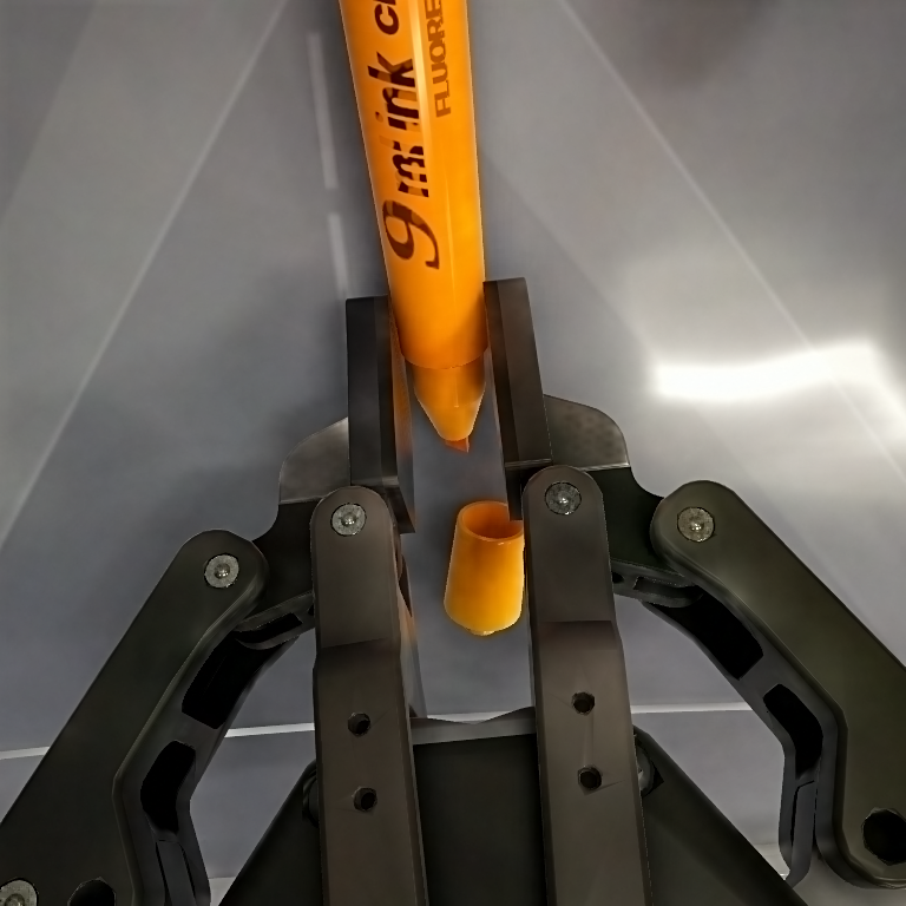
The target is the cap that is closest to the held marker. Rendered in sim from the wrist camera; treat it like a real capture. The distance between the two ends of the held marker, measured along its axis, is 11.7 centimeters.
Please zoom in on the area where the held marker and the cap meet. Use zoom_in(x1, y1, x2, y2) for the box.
zoom_in(280, 210, 640, 570)
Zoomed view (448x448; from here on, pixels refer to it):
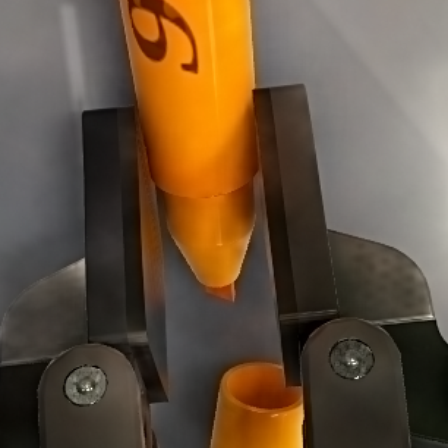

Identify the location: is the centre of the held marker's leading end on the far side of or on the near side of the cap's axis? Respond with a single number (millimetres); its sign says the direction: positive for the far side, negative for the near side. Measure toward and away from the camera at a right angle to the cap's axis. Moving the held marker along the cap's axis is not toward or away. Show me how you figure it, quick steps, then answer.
Leading end at (224, 297), cap at (264, 386)
Gap along the axis ≈ 19.5 mm
Pushed straight in, it lands at (215, 393)
Its miss has a component of 12.6 px to the near side
Scale that way ≈ 3.24 px/mm
Offset = 12.6 / 3.24 = 3.9 mm
Answer: -3.9

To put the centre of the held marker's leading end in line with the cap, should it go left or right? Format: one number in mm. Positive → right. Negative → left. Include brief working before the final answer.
Leading end at (224, 297), cap at (264, 386)
Gap along the axis ≈ 19.5 mm
Pushed straight in, it lands at (215, 393)
Its miss has a component of 48.7 px left
Scale that way ≈ 5.63 px/mm
Offset = 48.7 / 5.63 = 8.7 mm
Answer: 8.7

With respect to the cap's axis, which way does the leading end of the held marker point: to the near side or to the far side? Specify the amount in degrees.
far side, 11°

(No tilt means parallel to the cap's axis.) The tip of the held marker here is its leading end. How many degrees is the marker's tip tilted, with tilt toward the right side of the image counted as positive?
9°

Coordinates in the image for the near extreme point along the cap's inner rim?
(263, 409)

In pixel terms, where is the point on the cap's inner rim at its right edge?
(303, 390)

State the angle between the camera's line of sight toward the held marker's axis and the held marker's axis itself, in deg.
50°

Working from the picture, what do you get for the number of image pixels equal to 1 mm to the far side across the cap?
3.2

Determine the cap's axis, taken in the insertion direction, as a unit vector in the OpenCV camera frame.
[-0.08, 0.86, 0.50]

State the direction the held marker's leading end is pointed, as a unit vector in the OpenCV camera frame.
[0.10, 0.75, 0.65]

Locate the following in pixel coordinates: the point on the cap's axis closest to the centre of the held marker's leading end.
(276, 292)

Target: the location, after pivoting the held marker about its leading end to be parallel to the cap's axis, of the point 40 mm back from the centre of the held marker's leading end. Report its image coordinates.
(246, 63)

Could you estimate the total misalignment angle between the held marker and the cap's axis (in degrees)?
14°
